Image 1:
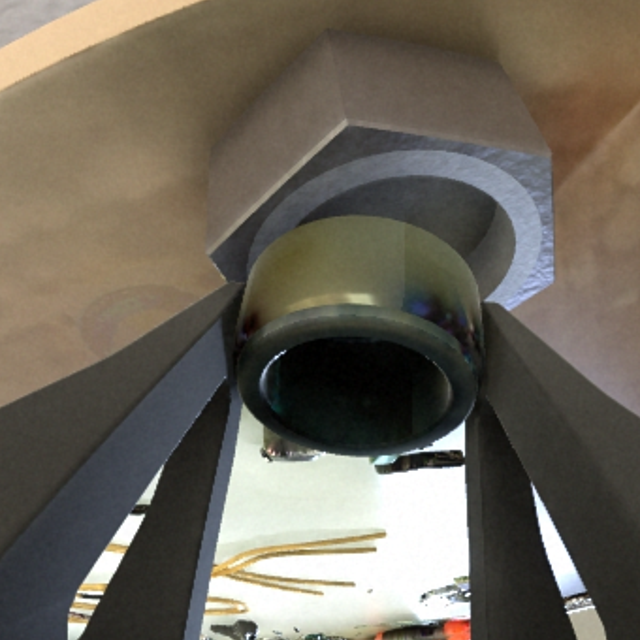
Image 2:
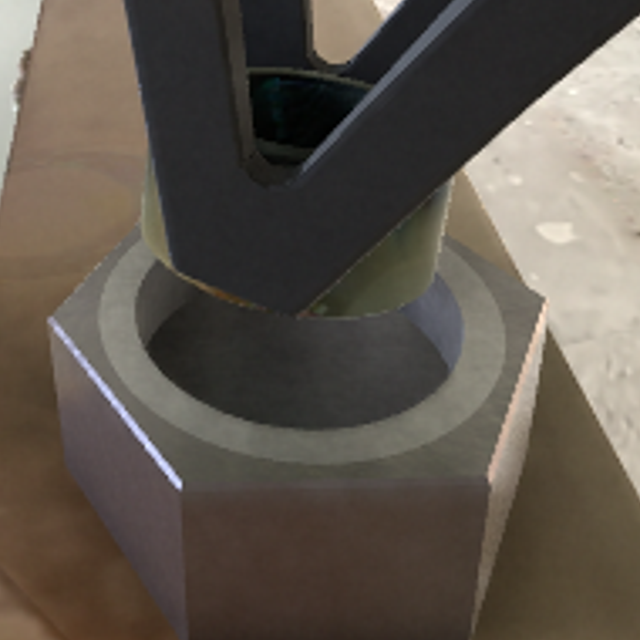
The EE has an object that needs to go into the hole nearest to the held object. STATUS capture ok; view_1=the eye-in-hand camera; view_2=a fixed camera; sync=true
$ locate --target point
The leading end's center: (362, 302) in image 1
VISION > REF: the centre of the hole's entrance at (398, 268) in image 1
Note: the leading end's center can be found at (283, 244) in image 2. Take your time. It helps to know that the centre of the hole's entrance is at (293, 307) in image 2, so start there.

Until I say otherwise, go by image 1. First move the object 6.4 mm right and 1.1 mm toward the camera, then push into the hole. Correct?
Not yet. Tilt the object's tail end 10 degrees right and 8 degrees away from the camera, pivoting on its leading end. Then make that move, and guide it straight in.
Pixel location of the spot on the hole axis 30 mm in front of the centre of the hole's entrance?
(438, 444)
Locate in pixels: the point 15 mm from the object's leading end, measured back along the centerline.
(356, 382)
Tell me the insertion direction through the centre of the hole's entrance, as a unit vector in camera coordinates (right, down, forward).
[-0.14, -0.79, 0.60]
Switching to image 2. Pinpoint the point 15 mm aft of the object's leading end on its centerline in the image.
(300, 131)
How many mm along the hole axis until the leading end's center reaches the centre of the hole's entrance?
4.3 mm
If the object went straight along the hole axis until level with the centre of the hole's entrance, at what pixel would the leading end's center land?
(282, 272)
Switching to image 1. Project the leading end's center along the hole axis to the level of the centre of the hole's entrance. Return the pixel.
(358, 281)
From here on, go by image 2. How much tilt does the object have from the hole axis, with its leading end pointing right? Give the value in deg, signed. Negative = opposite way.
-7
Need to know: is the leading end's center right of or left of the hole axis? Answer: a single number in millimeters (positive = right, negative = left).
-1.3
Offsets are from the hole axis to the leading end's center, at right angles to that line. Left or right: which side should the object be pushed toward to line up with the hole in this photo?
right
